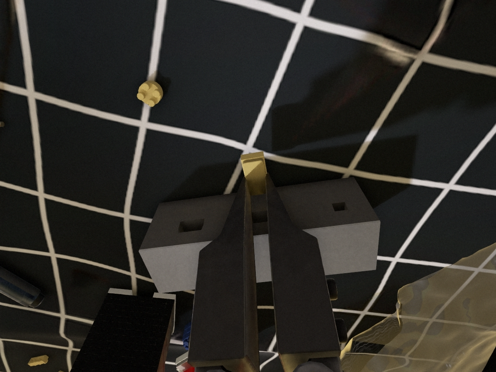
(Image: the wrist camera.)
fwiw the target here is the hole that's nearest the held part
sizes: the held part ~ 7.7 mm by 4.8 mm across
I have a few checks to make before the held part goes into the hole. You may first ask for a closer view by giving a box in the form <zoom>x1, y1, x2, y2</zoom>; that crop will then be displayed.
<zoom>200, 120, 310, 230</zoom>
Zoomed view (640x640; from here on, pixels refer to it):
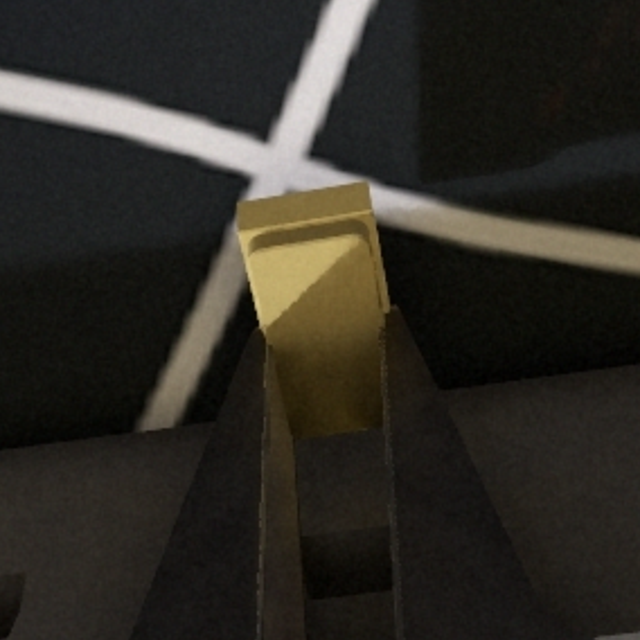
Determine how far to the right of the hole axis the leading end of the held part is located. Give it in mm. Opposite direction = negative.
-0.1
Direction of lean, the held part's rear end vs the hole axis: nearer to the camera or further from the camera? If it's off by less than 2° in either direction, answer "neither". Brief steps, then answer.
If it were straight, the held part would be seen about 57° from end-on
It's seen about 48° from end-on
Its rear end leans 57 - 48 = 9° nearer to the camera, so its leading end points further from the camera
Answer: nearer
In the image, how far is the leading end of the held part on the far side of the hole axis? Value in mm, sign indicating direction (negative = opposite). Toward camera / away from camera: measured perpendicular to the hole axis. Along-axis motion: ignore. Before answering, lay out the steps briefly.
Leading end at [344, 412], hole at [371, 559]
Gap along the axis ≈ 9.3 mm
Pushed straight in, it lands at [364, 529]
Its miss has a component of 30.3 px further from the camera
Scale that way ≈ 9.39 px/mm
Offset = 30.3 / 9.39 = 3.2 mm
Answer: +3.2
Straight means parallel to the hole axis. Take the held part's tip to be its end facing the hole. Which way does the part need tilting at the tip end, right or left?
Left
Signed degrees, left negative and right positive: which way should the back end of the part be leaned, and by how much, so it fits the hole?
+2°
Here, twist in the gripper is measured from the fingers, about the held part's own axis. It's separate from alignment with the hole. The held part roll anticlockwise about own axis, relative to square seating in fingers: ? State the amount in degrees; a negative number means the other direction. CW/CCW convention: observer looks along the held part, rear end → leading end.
+2
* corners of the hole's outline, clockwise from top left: [296, 537], [442, 518], [451, 582], [297, 602]
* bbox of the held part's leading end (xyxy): [283, 380, 405, 445]
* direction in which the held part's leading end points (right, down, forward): [0.18, 0.74, 0.65]
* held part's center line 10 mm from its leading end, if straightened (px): [321, 274]
